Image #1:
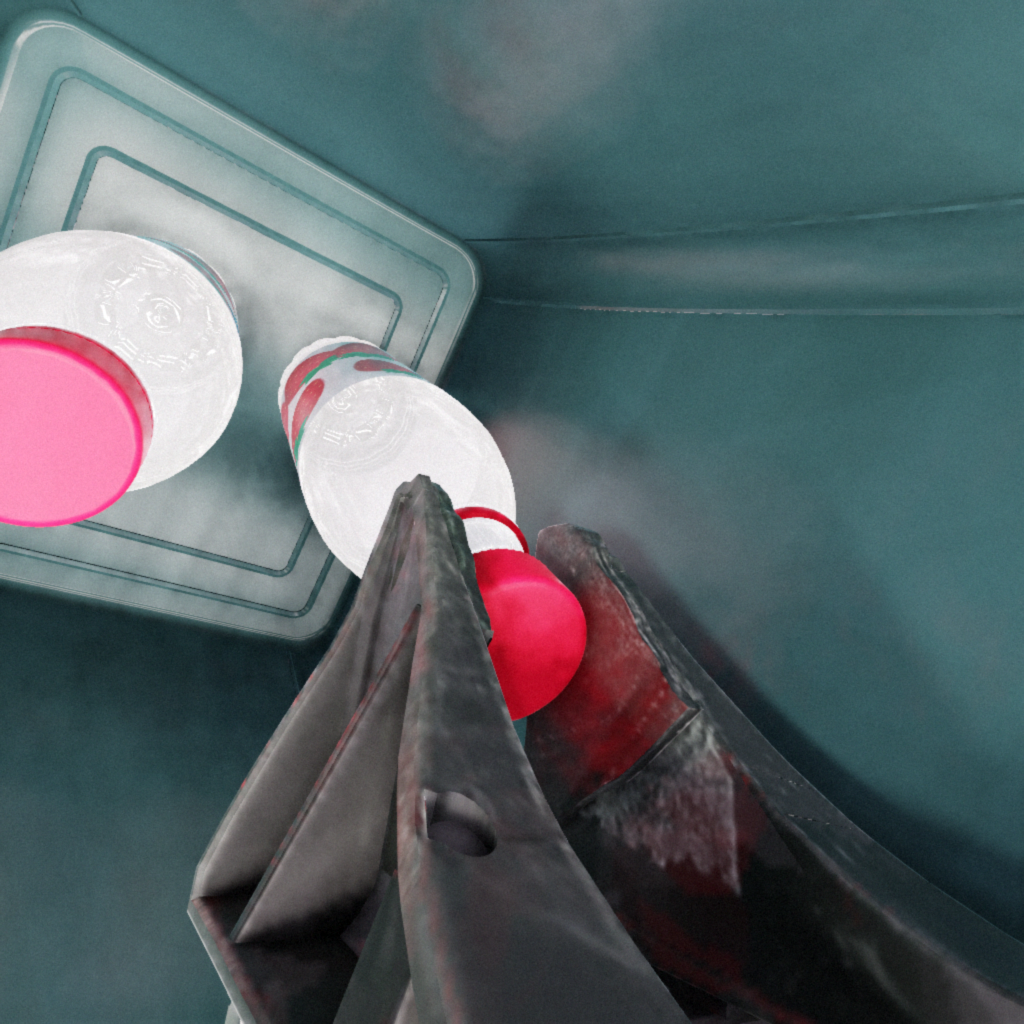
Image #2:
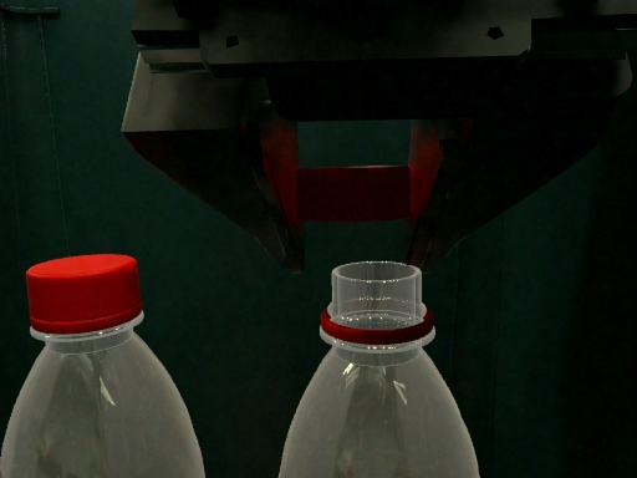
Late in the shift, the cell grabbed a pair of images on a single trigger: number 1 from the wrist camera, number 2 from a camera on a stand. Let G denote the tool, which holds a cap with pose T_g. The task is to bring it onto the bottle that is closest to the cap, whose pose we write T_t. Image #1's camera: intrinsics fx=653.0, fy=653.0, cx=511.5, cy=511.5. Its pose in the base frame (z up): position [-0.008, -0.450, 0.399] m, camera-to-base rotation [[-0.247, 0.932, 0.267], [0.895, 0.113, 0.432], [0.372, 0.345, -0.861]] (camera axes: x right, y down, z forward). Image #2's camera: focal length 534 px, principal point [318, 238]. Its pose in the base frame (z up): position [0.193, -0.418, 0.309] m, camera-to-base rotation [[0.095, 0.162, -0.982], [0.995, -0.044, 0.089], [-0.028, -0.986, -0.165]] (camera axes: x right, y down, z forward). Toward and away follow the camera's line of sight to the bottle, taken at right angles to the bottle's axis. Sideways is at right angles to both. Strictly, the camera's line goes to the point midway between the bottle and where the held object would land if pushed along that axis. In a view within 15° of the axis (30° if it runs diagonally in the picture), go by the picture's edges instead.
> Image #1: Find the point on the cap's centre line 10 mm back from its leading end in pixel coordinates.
[508, 645]
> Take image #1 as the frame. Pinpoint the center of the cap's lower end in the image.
[489, 620]
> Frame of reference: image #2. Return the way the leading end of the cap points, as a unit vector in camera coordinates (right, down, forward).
[0.03, 0.99, 0.14]
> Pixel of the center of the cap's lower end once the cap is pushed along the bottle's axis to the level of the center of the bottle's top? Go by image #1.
[465, 586]
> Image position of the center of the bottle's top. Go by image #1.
[488, 595]
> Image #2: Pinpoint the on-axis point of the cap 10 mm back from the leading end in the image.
[352, 179]
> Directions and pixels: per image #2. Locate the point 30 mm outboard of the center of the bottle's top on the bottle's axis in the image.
[374, 161]
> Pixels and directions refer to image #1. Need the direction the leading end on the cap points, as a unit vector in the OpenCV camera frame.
[-0.38, -0.33, 0.86]
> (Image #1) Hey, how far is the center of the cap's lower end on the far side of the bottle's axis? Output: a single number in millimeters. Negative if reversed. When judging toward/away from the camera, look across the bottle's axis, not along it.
-5.4
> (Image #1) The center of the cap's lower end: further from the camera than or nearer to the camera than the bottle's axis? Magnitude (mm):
5.4 mm nearer
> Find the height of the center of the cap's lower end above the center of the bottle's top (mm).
15.3
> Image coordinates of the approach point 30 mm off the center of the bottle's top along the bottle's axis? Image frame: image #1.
[543, 668]
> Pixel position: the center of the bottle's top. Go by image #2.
[376, 270]
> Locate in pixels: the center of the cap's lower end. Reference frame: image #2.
[353, 215]
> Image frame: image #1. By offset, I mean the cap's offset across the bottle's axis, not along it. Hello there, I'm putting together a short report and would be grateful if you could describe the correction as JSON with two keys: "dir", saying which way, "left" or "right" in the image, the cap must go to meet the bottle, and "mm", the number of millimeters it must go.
{"dir": "right", "mm": 3.0}
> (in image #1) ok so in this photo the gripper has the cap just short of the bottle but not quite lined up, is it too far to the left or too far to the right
too far to the left
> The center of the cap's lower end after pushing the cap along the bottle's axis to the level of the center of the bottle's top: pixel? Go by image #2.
[354, 270]
